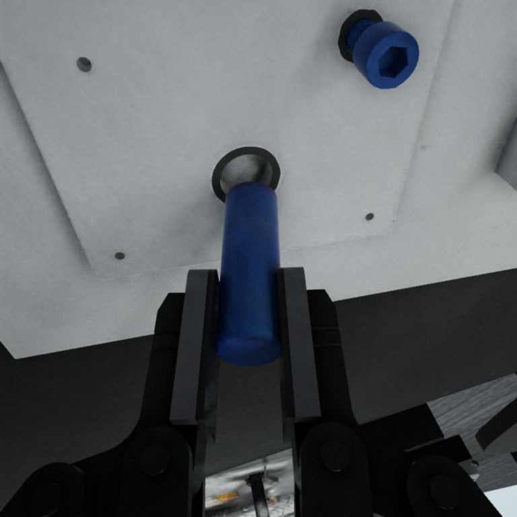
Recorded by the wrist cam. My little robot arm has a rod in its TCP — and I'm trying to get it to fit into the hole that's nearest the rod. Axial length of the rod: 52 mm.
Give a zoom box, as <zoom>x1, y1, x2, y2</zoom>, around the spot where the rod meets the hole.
<zoom>120, 50, 390, 320</zoom>
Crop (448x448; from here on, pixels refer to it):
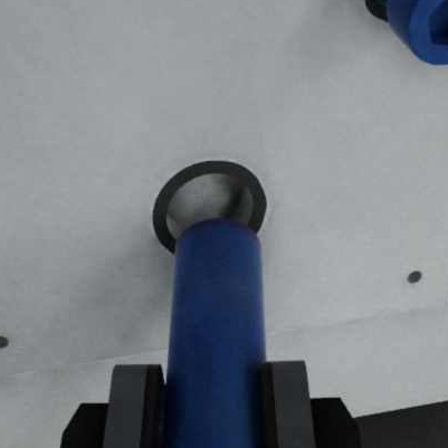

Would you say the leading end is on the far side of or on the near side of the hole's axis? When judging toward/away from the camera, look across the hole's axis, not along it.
far side

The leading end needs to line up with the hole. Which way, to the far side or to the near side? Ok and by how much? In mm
near side, 4.1 mm

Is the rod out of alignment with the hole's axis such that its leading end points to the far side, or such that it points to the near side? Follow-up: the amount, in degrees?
near side, 3°

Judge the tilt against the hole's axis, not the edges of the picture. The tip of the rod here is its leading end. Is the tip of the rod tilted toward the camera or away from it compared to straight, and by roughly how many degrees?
Toward the camera, 3°

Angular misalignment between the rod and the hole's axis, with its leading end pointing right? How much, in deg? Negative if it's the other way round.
13

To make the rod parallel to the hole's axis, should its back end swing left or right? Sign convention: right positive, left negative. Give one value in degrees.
13
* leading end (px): (218, 249)
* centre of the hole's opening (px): (211, 214)
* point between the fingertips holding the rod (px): (212, 431)
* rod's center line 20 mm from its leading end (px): (217, 330)
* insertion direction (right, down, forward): [-0.21, -0.68, 0.70]

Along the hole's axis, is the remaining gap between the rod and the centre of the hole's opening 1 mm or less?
no
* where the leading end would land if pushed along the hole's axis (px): (212, 232)
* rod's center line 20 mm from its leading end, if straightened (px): (242, 319)
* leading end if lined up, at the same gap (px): (216, 231)
